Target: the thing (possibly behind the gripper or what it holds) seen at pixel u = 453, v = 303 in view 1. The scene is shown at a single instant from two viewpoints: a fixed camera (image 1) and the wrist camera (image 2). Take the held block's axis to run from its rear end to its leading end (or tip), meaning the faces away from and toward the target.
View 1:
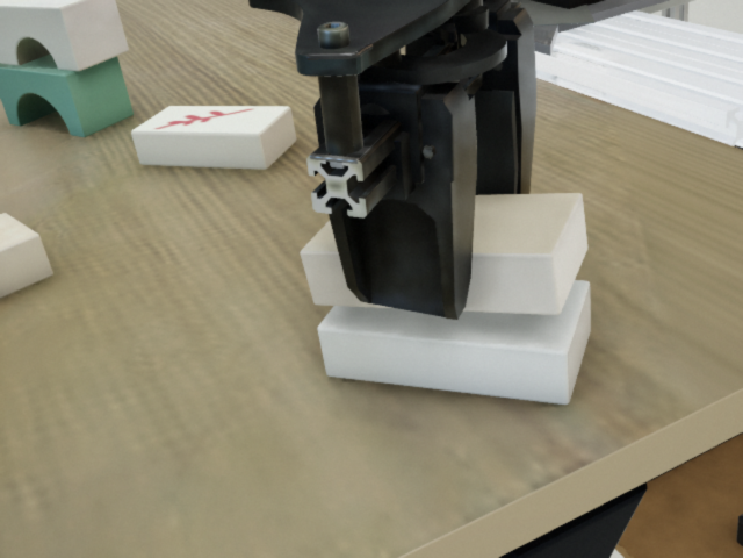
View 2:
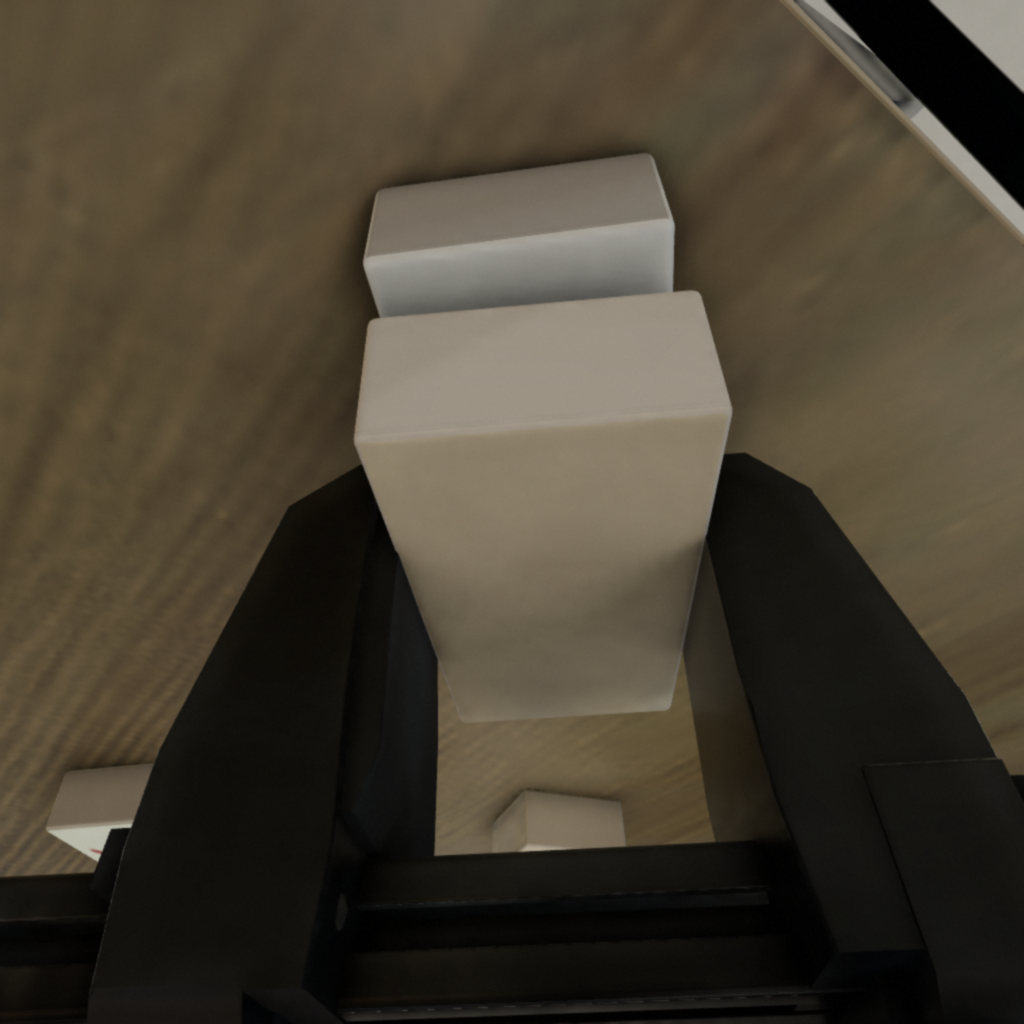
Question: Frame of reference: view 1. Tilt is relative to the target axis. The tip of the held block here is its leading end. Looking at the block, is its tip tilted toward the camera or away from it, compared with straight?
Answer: toward

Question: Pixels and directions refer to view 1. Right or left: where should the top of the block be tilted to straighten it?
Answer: right

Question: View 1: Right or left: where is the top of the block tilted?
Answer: left

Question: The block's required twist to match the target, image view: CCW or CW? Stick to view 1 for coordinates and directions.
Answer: CCW

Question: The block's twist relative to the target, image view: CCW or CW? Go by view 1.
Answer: CW

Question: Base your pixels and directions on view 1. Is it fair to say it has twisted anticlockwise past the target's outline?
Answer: No
